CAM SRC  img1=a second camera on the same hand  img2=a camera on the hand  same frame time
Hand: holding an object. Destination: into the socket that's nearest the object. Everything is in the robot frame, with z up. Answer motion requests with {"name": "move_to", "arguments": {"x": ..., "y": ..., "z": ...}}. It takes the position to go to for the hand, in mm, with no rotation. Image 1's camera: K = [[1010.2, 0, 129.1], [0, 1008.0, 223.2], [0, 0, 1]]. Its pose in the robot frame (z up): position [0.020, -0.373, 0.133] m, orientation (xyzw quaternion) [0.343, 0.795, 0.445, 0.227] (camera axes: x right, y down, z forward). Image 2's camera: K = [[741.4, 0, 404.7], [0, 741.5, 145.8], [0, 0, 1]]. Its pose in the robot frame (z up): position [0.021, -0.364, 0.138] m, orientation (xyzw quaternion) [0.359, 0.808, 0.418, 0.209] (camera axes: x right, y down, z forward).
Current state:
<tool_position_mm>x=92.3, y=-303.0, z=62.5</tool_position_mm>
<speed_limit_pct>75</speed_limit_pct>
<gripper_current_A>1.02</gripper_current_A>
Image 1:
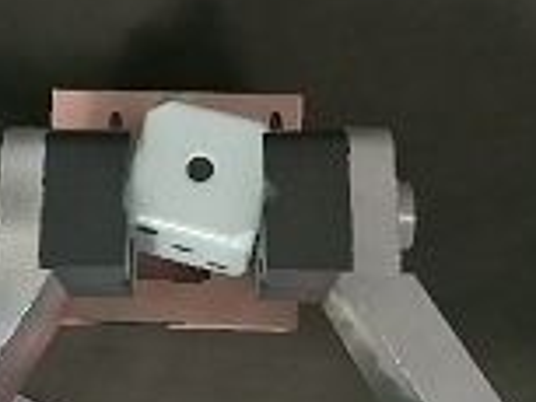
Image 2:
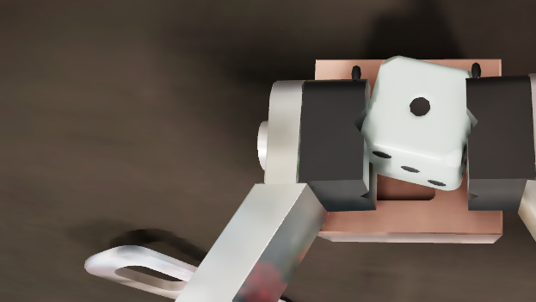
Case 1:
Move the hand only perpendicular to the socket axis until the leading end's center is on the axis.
{"name": "move_to", "arguments": {"x": 97.1, "y": -307.5, "z": 63.4}}
